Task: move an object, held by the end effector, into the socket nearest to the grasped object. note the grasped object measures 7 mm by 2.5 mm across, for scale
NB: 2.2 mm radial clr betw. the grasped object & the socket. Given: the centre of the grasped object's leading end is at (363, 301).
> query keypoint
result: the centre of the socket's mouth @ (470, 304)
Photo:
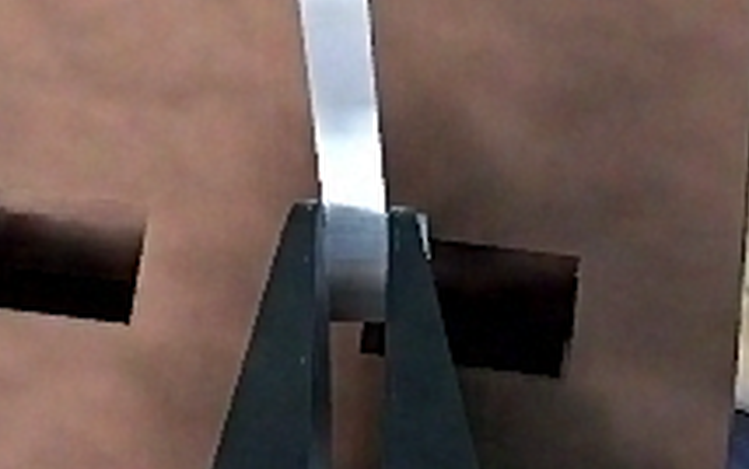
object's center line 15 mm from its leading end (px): (348, 154)
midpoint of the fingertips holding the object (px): (358, 179)
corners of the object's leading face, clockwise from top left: (298, 280), (429, 280), (428, 322), (296, 322)
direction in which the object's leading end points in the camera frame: [0.04, 0.58, 0.81]
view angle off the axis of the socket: 15°
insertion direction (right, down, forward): [0.02, 0.40, 0.92]
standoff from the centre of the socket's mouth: 3.5 mm
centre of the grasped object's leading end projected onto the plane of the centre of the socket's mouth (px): (364, 318)
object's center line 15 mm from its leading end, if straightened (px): (354, 215)

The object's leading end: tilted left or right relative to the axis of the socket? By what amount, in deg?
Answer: 1° right

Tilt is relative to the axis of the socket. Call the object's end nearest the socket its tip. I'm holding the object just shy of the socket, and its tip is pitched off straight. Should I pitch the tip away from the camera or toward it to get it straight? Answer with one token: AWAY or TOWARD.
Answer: AWAY

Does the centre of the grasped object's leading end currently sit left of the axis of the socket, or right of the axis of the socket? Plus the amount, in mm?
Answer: 5.8 mm left

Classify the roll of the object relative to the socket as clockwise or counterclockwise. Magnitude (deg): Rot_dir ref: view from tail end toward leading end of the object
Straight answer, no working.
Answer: 6° counterclockwise
